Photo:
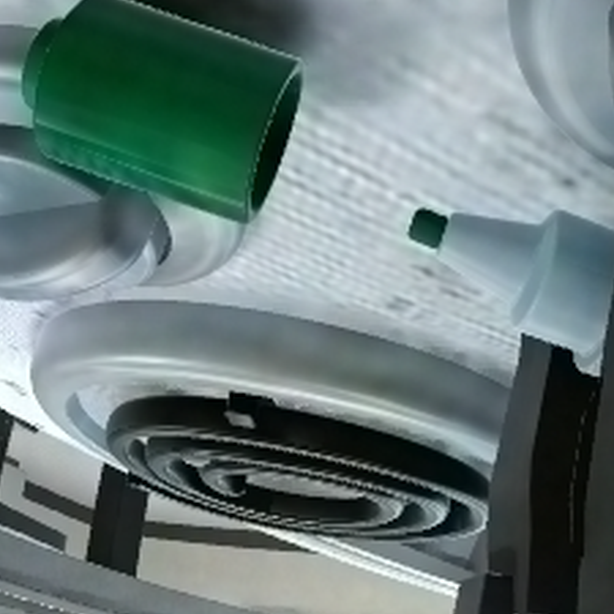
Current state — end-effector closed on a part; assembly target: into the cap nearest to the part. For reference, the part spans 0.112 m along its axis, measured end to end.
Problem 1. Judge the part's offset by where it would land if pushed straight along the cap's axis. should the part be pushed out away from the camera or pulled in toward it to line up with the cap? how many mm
pulled in toward the camera, 3.0 mm
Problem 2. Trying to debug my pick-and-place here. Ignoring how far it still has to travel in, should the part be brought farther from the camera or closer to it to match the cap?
Closer
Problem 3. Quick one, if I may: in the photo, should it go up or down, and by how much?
Up, 3.3 mm
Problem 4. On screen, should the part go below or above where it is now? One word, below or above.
above
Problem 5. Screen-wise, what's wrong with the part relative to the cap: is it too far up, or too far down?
It's too far down on the screen.
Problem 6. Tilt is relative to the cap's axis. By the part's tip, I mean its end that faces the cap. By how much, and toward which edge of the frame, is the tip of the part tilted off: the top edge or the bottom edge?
3° toward the top edge
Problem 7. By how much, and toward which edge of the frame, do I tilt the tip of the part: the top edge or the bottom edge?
3° toward the bottom edge
